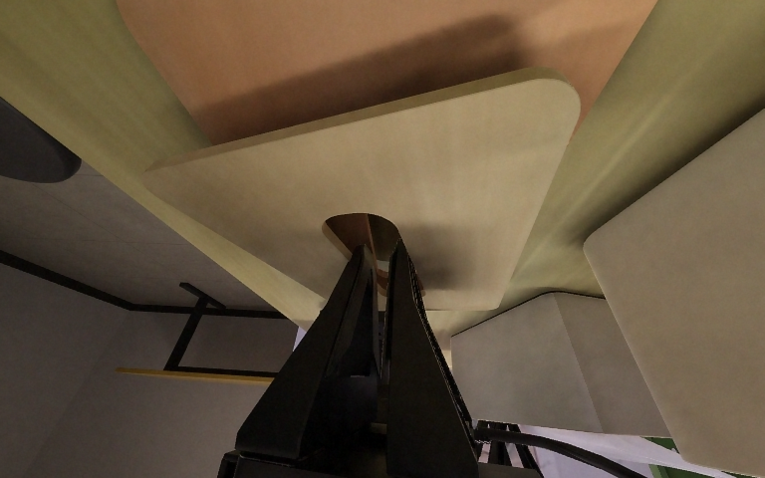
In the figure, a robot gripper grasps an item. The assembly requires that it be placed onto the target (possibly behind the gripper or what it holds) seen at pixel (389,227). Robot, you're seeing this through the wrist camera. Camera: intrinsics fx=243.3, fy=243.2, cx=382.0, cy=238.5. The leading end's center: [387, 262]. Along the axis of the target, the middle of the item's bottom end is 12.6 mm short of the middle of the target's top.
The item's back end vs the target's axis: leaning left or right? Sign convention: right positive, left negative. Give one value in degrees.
0
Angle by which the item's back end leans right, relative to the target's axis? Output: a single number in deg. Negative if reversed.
0
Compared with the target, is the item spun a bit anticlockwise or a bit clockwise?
anticlockwise
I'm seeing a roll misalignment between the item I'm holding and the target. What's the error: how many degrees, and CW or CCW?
12° CCW
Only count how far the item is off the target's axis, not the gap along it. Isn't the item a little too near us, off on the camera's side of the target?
No
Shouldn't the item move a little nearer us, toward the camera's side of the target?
Yes
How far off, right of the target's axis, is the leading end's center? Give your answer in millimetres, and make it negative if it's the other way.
-0.1
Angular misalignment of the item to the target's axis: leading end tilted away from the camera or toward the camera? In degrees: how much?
toward, 5°
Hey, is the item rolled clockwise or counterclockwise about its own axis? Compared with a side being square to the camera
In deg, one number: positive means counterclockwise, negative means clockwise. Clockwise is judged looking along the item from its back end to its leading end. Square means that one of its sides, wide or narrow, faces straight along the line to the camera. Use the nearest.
17
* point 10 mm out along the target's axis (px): [388, 244]
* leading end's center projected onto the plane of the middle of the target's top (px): [388, 241]
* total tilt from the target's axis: 5°
